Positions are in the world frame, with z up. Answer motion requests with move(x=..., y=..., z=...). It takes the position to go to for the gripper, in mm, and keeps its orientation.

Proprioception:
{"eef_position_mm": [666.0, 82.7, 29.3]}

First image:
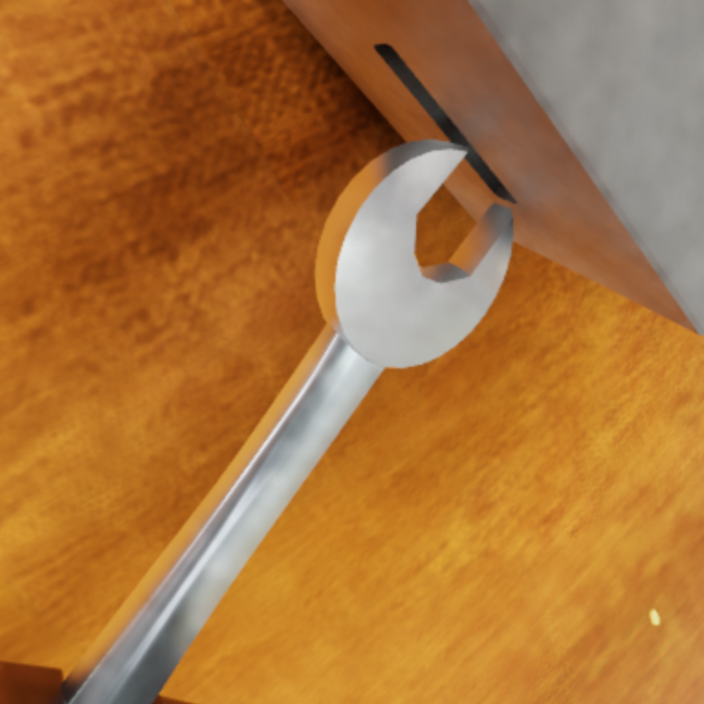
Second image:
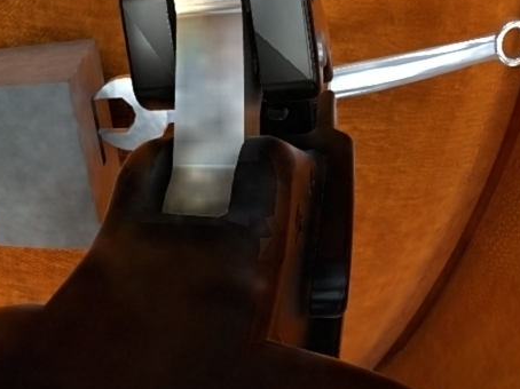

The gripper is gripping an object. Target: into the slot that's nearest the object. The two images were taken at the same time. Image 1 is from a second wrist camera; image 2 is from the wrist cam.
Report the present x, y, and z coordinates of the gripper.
[666.0, 82.7, 29.3]
